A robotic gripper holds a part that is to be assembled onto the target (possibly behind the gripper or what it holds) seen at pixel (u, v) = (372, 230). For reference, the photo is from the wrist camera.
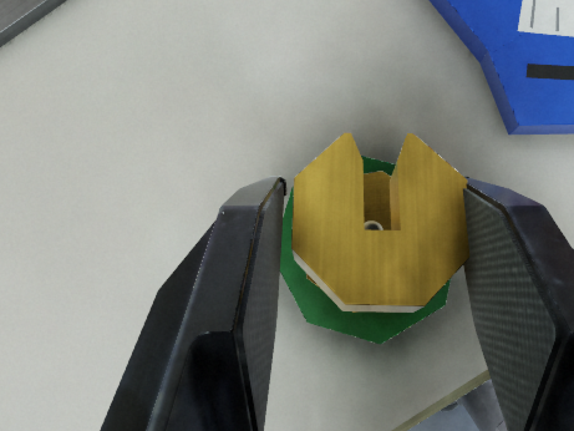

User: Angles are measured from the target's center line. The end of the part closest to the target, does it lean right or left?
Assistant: It leans left.
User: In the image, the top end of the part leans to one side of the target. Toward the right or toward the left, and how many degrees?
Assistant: Toward the right, 2°
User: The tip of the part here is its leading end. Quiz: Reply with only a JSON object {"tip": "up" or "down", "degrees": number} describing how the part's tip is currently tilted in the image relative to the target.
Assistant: {"tip": "down", "degrees": 7}
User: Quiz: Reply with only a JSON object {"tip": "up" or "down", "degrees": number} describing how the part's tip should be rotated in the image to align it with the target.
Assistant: {"tip": "up", "degrees": 7}
